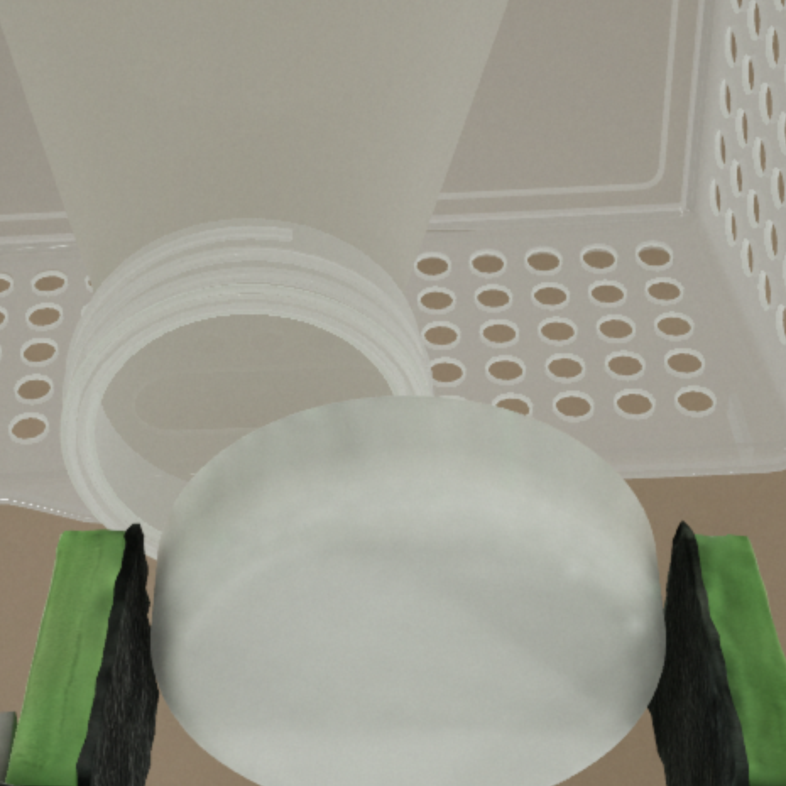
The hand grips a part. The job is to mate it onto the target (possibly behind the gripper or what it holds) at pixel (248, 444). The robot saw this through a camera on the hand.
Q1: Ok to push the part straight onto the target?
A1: No. Swing the part's tail end 3° to the right and 6° nearer to the camera, pivoting on its leading end. Move the part 17 mm to the left and 5 mm further from the camera. Then guide it straight on.
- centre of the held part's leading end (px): (406, 569)
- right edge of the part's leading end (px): (654, 568)
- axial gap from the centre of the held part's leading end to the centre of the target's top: 29 mm
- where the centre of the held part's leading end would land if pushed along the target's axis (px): (390, 403)
